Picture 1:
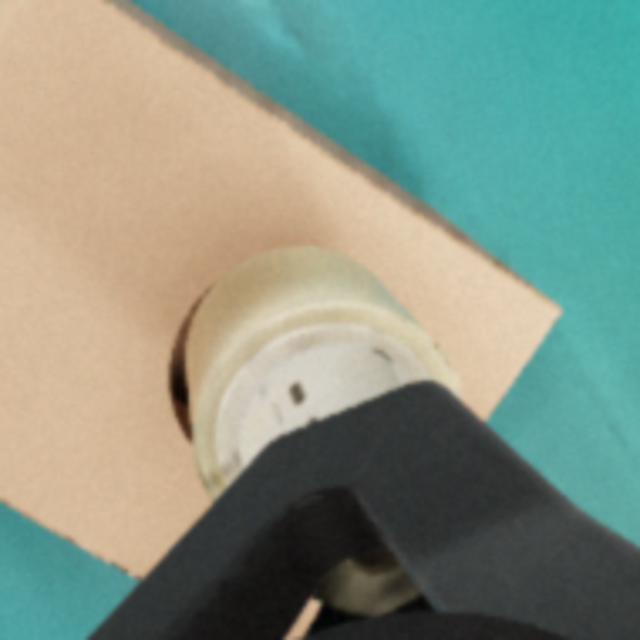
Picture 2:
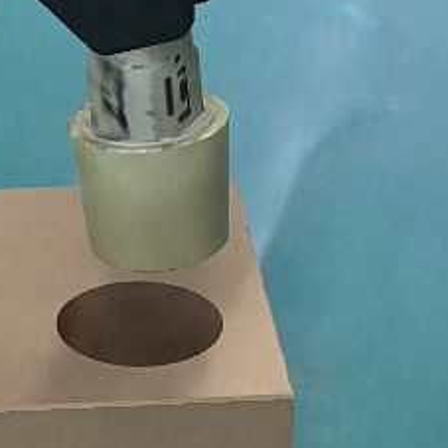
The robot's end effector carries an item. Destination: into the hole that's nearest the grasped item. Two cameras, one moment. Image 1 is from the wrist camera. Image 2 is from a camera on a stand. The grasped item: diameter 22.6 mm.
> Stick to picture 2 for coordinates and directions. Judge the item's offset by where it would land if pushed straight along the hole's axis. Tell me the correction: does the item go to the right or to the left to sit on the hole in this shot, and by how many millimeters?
To the left, 2.7 millimeters
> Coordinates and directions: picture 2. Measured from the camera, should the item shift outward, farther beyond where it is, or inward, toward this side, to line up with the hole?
Inward
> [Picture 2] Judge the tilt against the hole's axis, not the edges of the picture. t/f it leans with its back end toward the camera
false
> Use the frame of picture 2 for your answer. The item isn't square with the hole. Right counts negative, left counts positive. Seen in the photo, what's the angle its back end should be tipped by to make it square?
-5°
